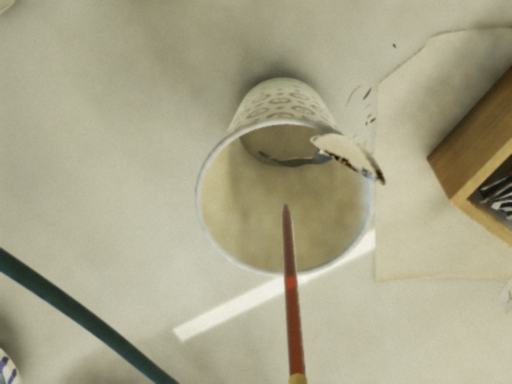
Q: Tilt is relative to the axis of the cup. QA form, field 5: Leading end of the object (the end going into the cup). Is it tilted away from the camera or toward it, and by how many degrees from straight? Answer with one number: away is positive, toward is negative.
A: 4.3°
